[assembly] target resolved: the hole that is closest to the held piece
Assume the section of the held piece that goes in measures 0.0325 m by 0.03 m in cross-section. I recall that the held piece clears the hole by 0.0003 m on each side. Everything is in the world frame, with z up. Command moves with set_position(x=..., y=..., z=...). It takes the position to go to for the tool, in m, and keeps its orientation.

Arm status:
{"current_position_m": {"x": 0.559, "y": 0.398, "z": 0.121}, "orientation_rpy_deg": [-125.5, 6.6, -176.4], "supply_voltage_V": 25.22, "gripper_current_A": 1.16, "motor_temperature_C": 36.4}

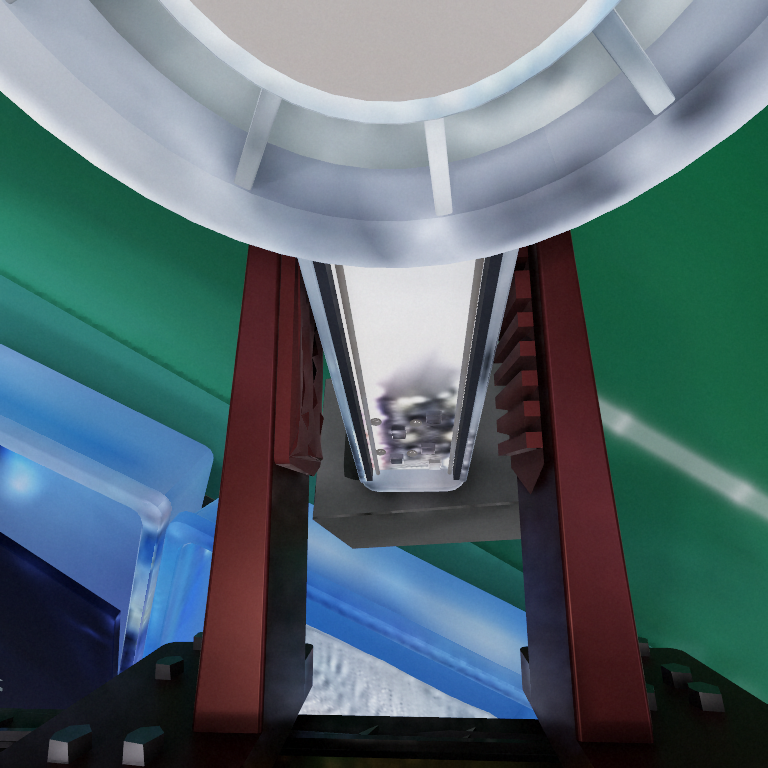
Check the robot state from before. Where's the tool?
{"x": 0.559, "y": 0.398, "z": 0.121}
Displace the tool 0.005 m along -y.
set_position(x=0.559, y=0.393, z=0.121)
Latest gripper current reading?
1.16 A
